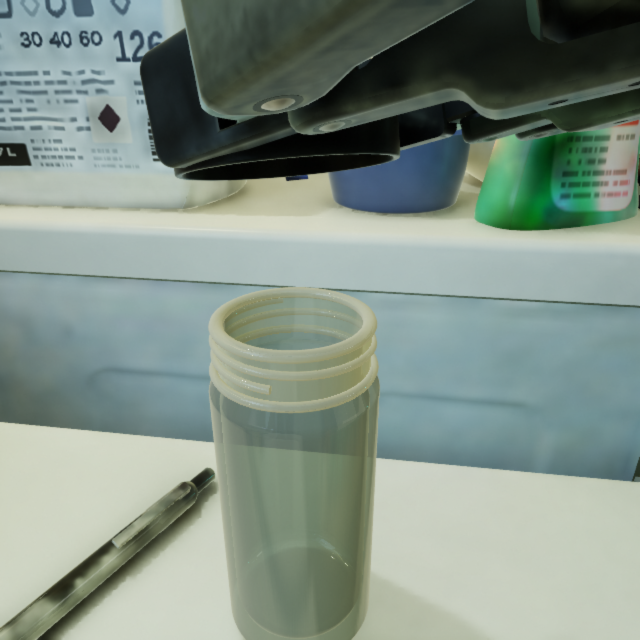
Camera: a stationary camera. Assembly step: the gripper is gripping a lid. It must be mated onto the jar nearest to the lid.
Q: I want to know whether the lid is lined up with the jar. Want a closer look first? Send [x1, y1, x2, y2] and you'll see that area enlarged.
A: [190, 50, 510, 370]
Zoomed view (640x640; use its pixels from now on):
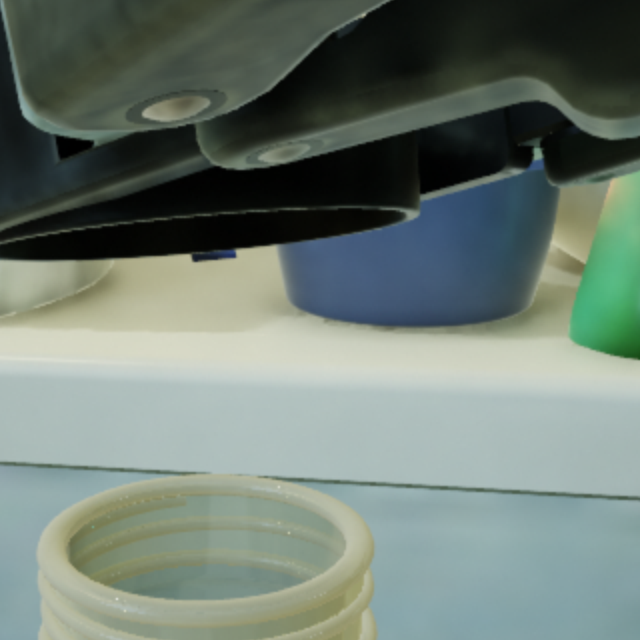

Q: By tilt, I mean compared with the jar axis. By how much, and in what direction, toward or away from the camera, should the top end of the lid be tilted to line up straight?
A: 13° toward the camera

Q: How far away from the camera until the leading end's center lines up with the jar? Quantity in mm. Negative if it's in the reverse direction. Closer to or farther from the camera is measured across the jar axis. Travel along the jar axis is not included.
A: -0.1

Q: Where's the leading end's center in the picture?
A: (198, 238)

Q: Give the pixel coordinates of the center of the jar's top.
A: (206, 529)

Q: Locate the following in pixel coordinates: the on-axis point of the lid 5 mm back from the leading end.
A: (193, 193)

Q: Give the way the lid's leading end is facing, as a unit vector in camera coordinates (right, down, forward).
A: [0.09, 0.98, 0.20]

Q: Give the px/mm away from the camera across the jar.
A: 3.1

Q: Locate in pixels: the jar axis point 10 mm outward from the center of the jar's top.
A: (204, 457)

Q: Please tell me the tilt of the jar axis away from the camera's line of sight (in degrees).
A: 66°

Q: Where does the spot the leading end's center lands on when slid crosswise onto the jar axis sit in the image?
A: (197, 238)

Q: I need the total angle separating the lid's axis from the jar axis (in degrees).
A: 14°
